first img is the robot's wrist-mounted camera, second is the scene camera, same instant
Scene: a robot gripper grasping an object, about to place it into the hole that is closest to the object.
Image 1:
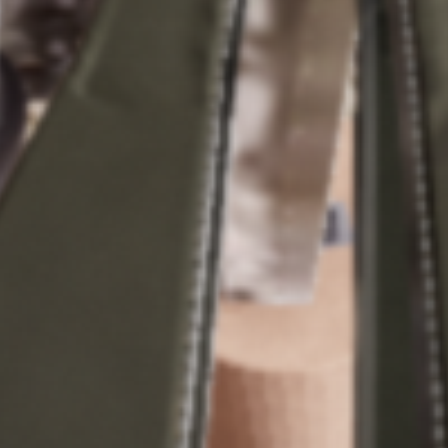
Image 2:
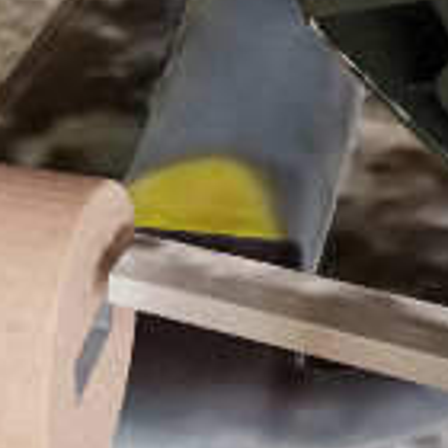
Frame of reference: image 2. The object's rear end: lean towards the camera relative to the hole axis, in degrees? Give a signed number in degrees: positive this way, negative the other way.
3

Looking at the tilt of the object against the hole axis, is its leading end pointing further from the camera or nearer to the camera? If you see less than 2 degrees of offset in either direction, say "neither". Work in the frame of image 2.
further

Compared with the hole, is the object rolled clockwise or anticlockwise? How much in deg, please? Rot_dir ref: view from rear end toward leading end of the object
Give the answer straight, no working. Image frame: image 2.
12 degrees clockwise

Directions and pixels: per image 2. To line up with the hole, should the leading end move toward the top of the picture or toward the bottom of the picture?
down

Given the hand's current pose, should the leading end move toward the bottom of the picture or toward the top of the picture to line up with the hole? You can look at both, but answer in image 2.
down

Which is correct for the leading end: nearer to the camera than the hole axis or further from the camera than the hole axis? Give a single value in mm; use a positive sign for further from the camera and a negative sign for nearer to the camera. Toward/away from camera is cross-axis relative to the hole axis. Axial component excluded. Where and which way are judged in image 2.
-3.0

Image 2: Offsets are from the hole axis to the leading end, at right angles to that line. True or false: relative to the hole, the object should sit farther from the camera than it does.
True
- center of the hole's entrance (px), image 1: (288, 232)
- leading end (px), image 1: (268, 291)
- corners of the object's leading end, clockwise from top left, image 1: (225, 274), (313, 279), (312, 308), (223, 303)
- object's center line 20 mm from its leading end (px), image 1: (276, 199)
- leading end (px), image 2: (118, 266)
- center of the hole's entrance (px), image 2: (93, 344)
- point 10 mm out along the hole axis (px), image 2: (178, 356)
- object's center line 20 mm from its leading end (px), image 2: (285, 307)
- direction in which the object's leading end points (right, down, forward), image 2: [-0.91, -0.22, 0.34]
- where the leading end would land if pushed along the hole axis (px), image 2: (99, 263)
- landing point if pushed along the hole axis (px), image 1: (269, 300)
